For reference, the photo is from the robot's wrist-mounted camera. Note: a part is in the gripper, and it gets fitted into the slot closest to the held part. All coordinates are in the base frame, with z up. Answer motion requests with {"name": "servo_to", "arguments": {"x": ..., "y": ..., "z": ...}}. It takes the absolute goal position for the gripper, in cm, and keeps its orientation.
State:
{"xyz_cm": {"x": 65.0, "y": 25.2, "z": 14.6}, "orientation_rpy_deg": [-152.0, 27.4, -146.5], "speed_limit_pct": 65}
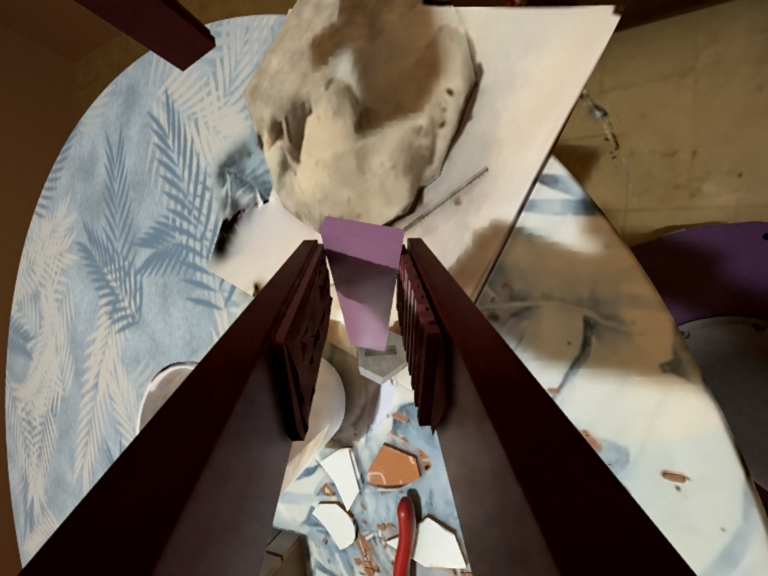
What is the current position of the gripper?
{"x": 65.0, "y": 25.2, "z": 14.6}
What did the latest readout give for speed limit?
65%
